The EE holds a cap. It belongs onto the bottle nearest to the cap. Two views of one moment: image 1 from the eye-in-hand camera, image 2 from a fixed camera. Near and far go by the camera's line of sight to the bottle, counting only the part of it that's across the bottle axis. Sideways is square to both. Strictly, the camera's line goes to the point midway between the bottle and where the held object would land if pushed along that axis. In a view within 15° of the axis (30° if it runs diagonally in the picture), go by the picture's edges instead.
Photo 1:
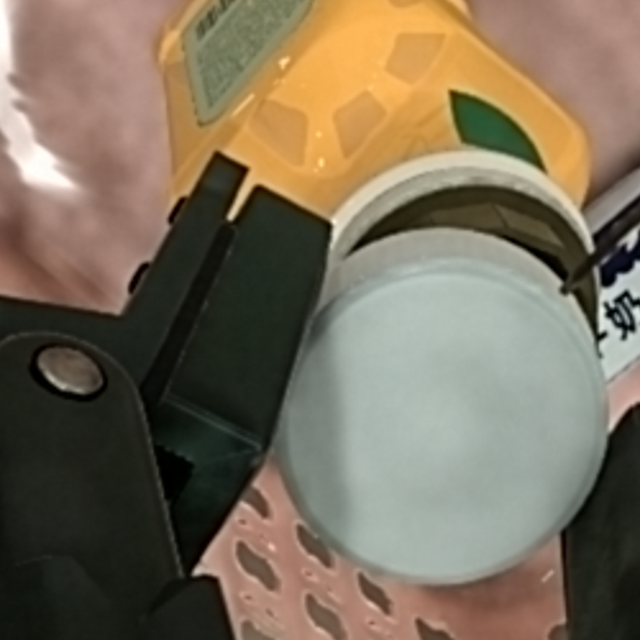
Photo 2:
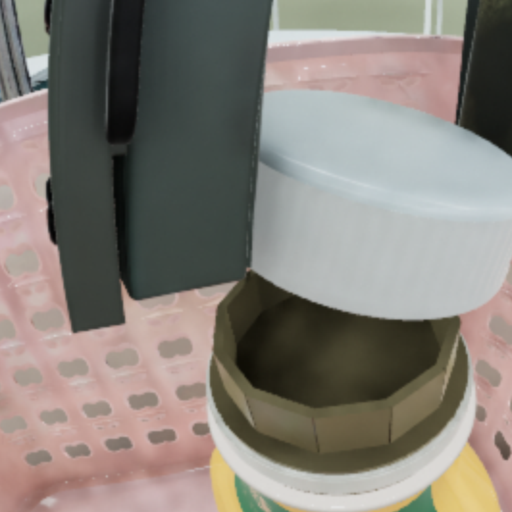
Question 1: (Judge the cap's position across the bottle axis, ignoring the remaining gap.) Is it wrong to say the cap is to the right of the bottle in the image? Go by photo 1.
Yes

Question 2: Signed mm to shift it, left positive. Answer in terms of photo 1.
-6.8 mm

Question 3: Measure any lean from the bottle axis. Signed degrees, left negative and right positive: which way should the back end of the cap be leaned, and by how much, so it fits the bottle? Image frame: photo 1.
+4.9°

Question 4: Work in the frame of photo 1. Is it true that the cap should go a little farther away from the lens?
Yes

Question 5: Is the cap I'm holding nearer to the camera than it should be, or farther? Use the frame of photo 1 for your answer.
It's nearer than it should be.

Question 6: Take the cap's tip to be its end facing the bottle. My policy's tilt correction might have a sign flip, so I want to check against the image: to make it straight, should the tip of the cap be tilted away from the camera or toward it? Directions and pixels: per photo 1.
The tip should be tilted toward the camera.

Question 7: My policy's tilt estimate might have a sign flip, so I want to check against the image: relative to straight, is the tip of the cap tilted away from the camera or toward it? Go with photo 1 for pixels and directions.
The tip is tilted away from the camera.
